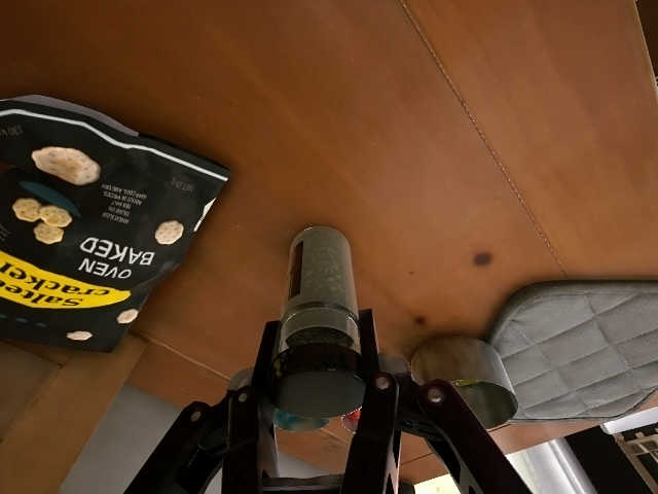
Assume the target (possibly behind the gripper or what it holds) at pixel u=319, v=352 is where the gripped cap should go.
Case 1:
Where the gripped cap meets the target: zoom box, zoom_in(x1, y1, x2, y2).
zoom_in(250, 270, 420, 440)
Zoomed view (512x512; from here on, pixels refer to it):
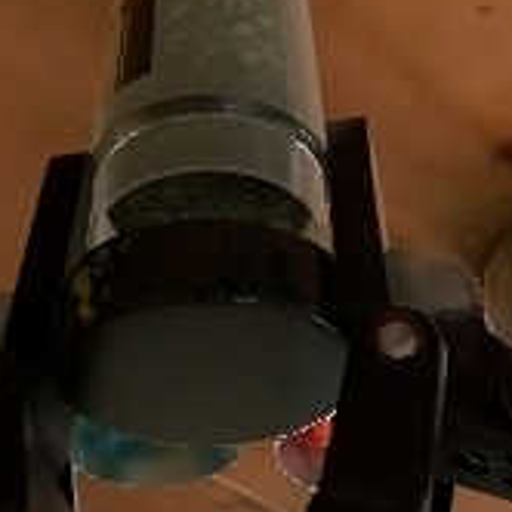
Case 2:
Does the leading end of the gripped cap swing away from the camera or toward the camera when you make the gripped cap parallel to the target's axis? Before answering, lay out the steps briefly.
Leading end at (208, 301)
10 mm back along its center line: (207, 365)
If it were straight, that would be at (207, 363)
The difference has a component of 3.0 px away from the camera
At about 3.86 px/mm, that's 3.0 / 3.86 = 0.8 mm
Its rear end leans asin(0.8 / 10) = 5° that way, so its leading end points toward the camera
So: Away
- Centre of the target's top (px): (209, 247)
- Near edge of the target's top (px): (210, 164)
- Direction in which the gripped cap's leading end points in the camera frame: [-0.02, -0.63, 0.78]
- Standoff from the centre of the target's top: 11.8 mm
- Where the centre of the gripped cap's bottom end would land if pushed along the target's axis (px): (208, 236)
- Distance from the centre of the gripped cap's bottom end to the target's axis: 2.8 mm
